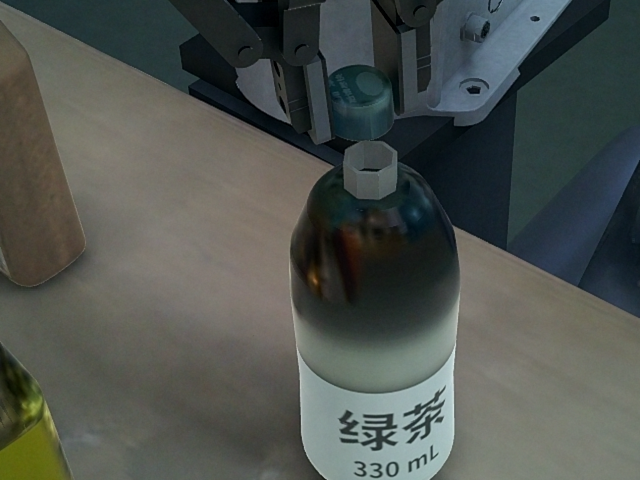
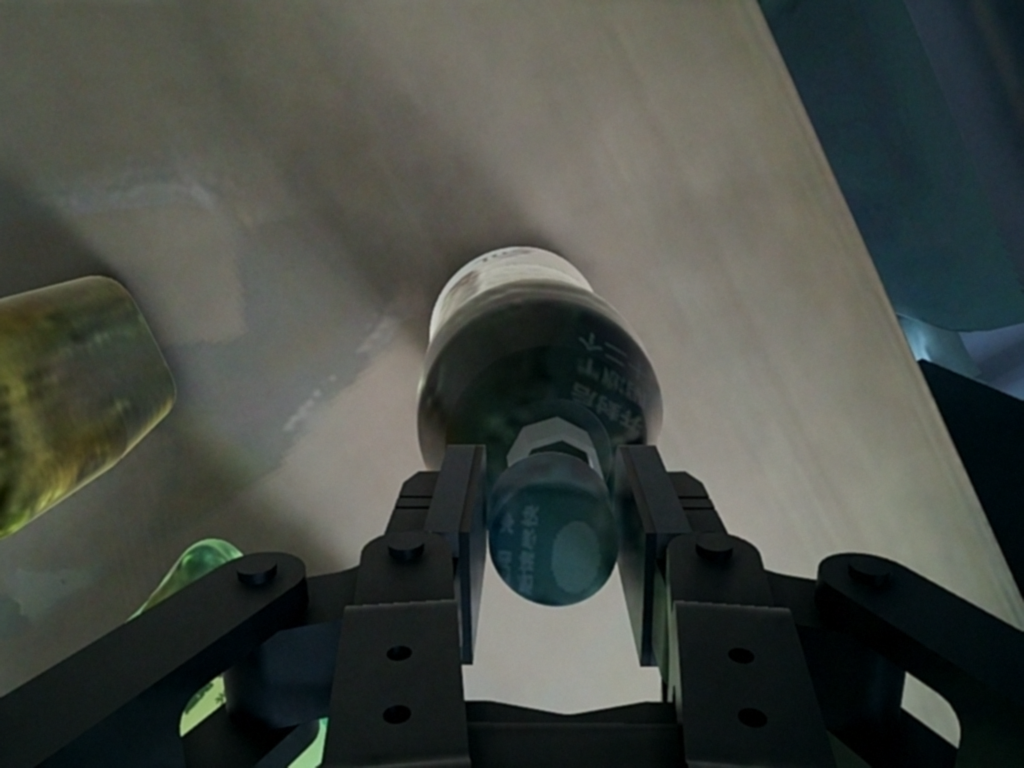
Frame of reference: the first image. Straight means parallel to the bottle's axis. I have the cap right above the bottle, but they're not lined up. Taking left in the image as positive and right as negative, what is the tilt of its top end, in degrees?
3°

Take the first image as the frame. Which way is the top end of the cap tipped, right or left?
It's tipped left.

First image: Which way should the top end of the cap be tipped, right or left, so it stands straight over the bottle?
It should be tipped right.

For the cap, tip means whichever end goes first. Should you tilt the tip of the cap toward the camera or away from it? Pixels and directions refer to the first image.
toward

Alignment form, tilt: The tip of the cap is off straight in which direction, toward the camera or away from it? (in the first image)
The tip is off straight by 2° away from the camera.

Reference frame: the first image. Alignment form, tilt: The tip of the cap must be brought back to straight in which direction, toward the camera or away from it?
The tip must be brought back 2° toward the camera.

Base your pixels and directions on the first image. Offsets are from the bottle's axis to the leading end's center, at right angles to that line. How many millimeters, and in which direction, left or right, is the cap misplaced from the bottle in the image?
3 mm, left

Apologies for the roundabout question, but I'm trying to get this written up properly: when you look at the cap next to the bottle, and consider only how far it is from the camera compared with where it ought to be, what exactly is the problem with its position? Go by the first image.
It's too close to the camera

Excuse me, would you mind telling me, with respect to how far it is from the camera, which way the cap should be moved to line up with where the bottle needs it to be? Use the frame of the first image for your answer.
Farther from the camera

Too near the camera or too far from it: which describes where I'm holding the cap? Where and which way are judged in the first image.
Too near the camera.
